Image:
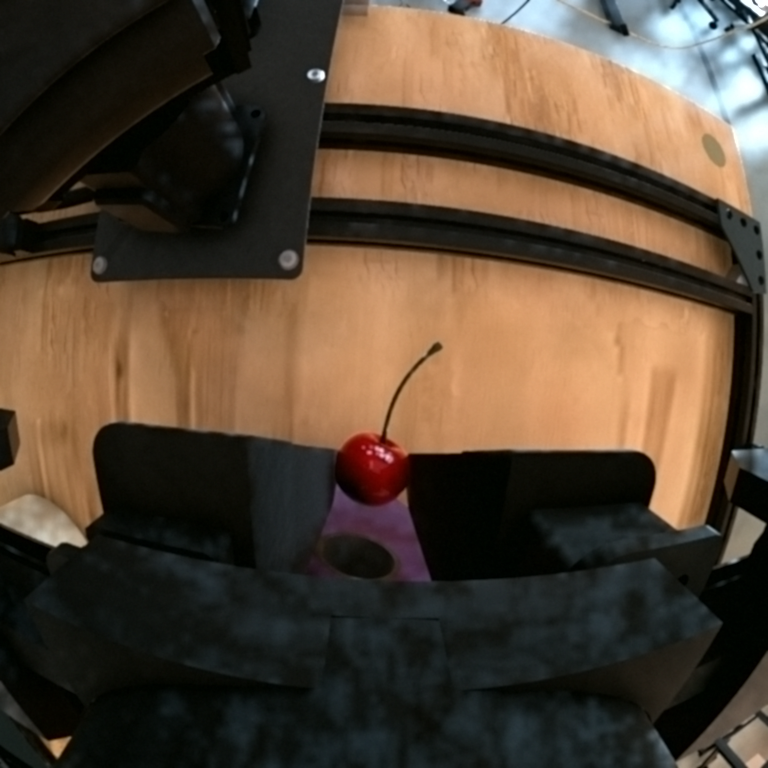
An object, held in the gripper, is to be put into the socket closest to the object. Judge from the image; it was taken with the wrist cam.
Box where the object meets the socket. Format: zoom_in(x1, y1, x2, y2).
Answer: zoom_in(120, 240, 540, 660)
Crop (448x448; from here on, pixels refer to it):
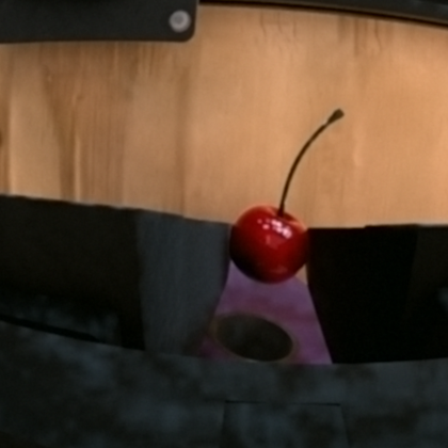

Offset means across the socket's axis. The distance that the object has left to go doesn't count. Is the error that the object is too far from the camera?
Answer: Yes

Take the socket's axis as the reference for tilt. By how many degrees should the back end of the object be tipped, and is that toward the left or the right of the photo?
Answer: 11°, toward the left.

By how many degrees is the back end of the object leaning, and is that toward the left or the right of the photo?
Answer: 11°, toward the right.

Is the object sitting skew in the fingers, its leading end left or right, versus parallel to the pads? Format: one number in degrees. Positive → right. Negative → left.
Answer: -20

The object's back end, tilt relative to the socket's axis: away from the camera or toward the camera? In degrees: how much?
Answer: 1 deg toward

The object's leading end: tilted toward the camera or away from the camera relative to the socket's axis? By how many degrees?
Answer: 1 deg away

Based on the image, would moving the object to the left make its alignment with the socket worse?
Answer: Yes
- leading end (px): [254, 275]
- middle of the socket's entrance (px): [253, 336]
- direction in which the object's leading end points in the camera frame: [-0.41, 0.91, 0.09]

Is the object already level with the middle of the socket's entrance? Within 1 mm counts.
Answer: no
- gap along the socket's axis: 1.8 cm
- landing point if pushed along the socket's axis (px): [242, 327]
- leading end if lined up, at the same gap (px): [266, 282]
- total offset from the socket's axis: 0.5 cm
